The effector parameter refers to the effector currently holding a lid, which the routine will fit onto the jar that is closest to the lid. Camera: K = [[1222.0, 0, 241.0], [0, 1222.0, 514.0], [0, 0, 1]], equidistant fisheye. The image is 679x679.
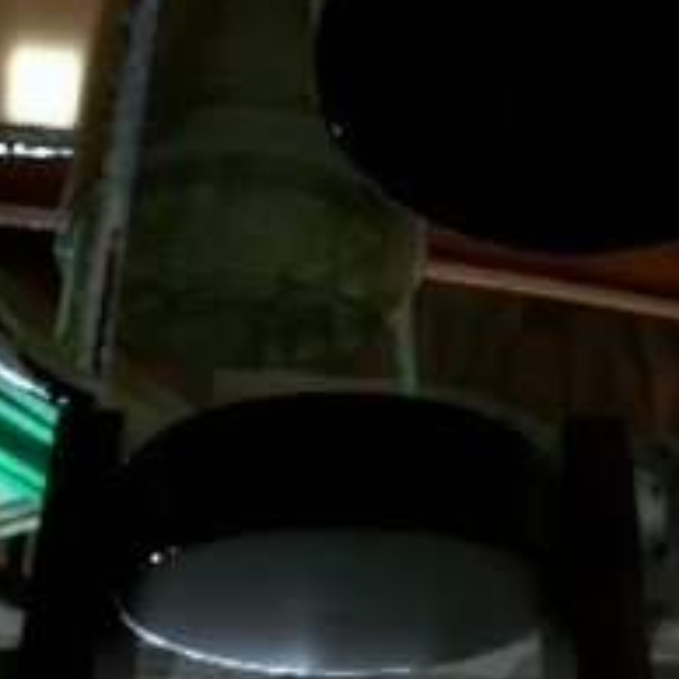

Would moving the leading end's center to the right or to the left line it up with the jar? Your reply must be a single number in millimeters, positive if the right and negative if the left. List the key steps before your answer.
Leading end at (338, 498), jar at (239, 287)
Gap along the axis ≈ 26.9 mm
Pushed straight on, it lands at (339, 282)
Its miss has a component of 100.3 px to the right
Scale that way ≈ 8.84 px/mm
Offset = 100.3 / 8.84 = 11.3 mm
Answer: -11.3
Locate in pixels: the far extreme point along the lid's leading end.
(328, 577)
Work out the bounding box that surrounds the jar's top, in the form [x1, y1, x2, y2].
[79, 183, 402, 371]
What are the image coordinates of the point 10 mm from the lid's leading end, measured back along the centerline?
(338, 590)
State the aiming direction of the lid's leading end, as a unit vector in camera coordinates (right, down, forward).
[0.03, -0.92, 0.40]
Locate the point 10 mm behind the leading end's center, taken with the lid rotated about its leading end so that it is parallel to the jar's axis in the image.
(337, 589)
